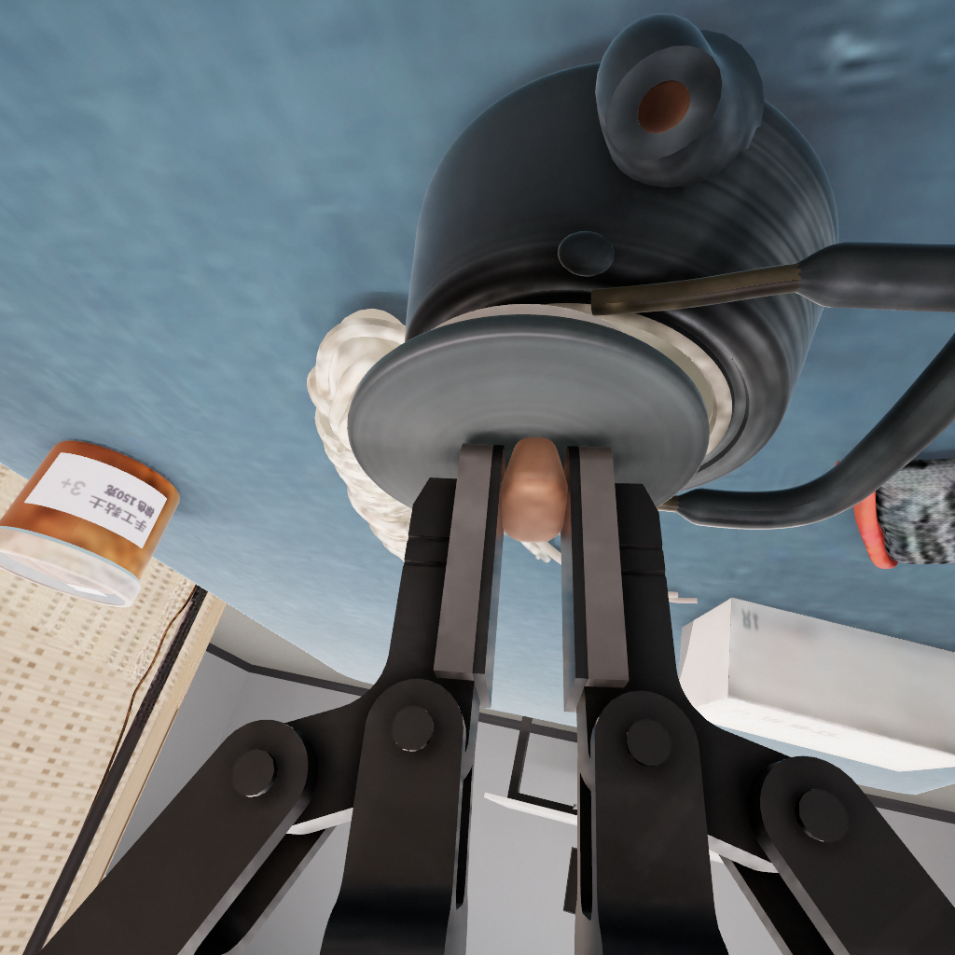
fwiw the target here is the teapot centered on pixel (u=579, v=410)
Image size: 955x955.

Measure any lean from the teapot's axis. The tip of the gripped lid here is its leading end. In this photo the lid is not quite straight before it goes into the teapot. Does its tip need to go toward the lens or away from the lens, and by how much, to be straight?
Toward the lens, 2°
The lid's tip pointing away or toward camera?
away
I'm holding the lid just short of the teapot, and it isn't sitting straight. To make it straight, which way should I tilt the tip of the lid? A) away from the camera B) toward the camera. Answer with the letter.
B
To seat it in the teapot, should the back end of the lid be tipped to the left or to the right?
left
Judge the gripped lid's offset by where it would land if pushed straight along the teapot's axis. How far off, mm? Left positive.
11 mm
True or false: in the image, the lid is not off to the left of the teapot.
False
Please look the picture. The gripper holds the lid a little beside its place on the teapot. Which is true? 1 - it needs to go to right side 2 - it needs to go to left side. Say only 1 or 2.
1
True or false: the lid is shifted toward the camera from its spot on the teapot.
True
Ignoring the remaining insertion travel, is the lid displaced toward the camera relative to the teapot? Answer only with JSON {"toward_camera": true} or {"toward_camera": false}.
{"toward_camera": true}
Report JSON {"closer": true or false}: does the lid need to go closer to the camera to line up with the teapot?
{"closer": false}
